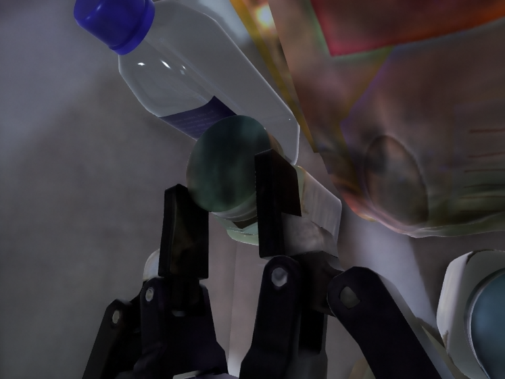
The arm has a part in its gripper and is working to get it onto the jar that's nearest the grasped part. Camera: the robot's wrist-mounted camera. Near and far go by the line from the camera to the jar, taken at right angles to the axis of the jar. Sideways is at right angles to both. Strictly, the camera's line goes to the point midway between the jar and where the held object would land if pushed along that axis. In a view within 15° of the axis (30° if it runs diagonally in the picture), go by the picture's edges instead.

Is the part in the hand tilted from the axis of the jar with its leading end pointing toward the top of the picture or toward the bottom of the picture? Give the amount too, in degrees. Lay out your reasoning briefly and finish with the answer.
Leading end at (242, 174)
10 mm back along its center line: (230, 166)
If it were straight, that would be at (230, 167)
The difference has a component of 1.4 px toward the top of the picture
At about 2.28 px/mm, that's 1.4 / 2.28 = 0.6 mm
Its tail end leans asin(0.6 / 10) = 3° that way, so its leading end points toward the bottom of the picture
=> 3° down
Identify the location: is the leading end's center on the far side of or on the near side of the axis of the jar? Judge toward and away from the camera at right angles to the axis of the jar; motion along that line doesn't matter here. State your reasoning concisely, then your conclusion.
Leading end at (242, 174), jar at (240, 193)
Gap along the axis ≈ 10.3 mm
Pushed straight on, it lands at (253, 180)
Its miss has a component of 6.1 px to the near side
Scale that way ≈ 1.61 px/mm
Offset = 6.1 / 1.61 = 3.8 mm
=> near side
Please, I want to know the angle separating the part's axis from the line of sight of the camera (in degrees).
38
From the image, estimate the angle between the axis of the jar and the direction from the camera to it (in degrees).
37
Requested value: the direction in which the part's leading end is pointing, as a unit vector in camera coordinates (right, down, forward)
[0.49, 0.30, 0.82]
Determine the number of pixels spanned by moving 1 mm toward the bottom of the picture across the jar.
2.0
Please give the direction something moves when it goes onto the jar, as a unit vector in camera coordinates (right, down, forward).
[0.51, 0.25, 0.82]
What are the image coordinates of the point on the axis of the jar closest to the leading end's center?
(228, 188)
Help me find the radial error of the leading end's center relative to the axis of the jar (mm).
9.5
